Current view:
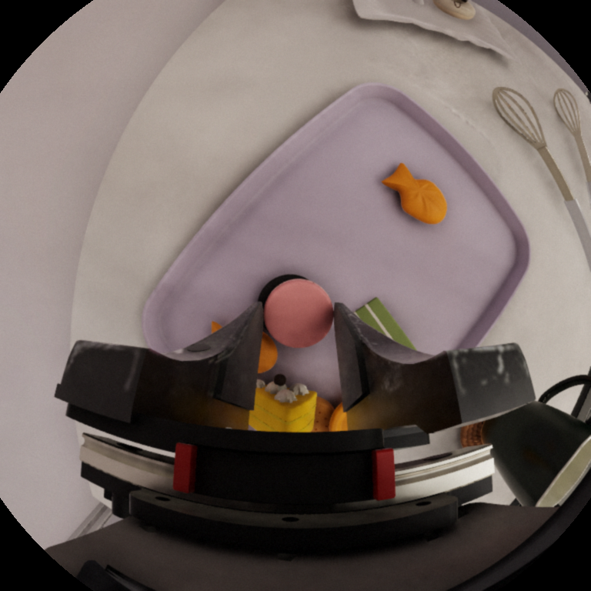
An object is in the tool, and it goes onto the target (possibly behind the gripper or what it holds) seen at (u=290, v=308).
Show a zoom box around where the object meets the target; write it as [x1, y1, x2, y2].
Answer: [250, 250, 390, 390]
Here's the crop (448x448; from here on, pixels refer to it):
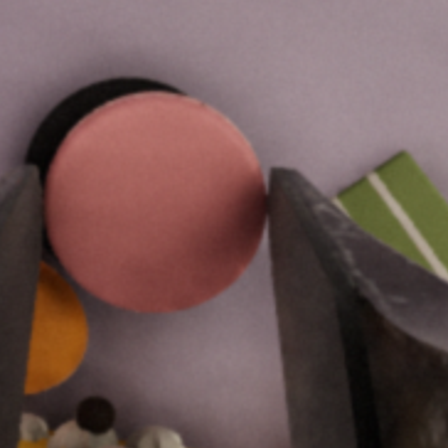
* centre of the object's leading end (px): (155, 196)
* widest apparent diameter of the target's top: 216 px
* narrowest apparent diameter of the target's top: 209 px
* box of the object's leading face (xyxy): [51, 91, 261, 295]
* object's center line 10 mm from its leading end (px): (154, 210)
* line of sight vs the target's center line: 9°
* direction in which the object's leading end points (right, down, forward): [0.03, -0.20, 0.98]
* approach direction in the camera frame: [0.04, -0.09, 1.00]
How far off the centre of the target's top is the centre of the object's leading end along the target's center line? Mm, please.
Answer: Unclear when looking along the axis: probably 1 to 19 mm. A side view would help.
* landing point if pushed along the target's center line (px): (156, 193)
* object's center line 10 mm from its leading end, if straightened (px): (154, 204)
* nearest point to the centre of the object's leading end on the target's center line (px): (126, 191)
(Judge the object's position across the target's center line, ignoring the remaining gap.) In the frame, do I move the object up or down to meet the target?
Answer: up
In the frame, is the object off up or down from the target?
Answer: down
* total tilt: 6°
